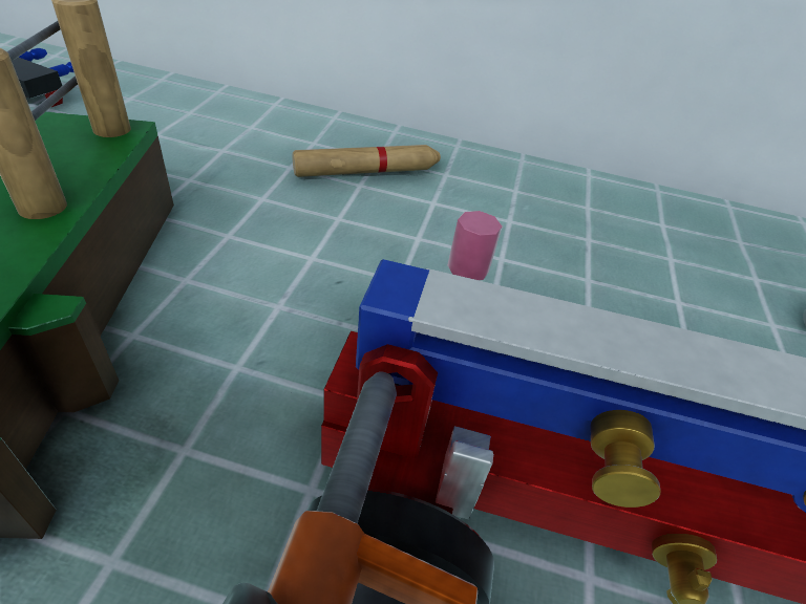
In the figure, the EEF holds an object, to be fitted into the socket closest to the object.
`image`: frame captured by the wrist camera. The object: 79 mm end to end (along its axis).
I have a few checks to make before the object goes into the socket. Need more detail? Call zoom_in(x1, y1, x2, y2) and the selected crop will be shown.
zoom_in(330, 300, 540, 510)
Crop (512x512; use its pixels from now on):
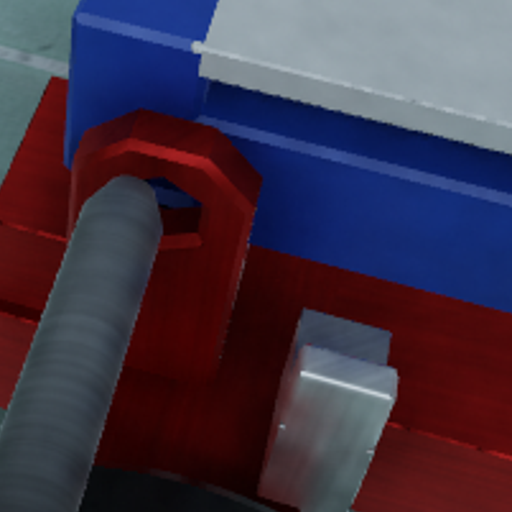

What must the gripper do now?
Move the object 3.2 mm to the right and 5.8 mm away from the viewer. Then guide it straight in.

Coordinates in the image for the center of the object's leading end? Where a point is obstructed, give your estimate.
(132, 189)

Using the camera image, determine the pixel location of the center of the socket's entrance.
(157, 214)

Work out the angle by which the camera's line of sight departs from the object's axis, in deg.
51.1°

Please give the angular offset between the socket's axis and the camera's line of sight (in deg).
52.5°

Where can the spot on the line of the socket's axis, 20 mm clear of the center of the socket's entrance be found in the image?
(101, 384)

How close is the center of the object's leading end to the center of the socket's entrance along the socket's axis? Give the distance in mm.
2.6 mm

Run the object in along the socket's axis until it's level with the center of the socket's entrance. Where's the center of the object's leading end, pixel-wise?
(139, 170)
